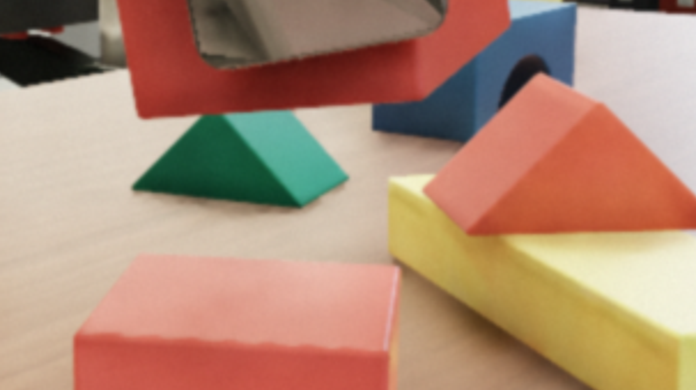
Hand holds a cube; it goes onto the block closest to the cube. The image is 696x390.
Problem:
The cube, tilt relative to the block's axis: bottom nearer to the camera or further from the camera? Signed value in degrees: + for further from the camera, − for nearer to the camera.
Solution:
2
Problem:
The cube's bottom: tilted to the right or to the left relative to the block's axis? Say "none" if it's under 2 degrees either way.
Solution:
Right
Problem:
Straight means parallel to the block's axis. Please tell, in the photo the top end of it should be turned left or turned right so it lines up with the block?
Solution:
right
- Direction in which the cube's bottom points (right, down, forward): [0.19, 0.96, 0.21]
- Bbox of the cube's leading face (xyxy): [135, 27, 513, 121]
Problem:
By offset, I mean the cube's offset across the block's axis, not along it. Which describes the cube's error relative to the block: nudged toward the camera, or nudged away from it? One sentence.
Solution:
It's nudged away from the camera.
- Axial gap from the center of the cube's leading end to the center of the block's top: 22.8 mm
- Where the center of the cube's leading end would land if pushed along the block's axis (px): [328, 293]
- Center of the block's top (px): [247, 295]
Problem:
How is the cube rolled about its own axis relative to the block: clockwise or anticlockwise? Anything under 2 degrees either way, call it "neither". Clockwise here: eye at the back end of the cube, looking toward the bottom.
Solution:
Clockwise
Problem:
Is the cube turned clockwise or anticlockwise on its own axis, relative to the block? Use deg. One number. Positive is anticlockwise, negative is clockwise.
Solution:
-17
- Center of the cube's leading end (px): [330, 73]
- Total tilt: 10 degrees
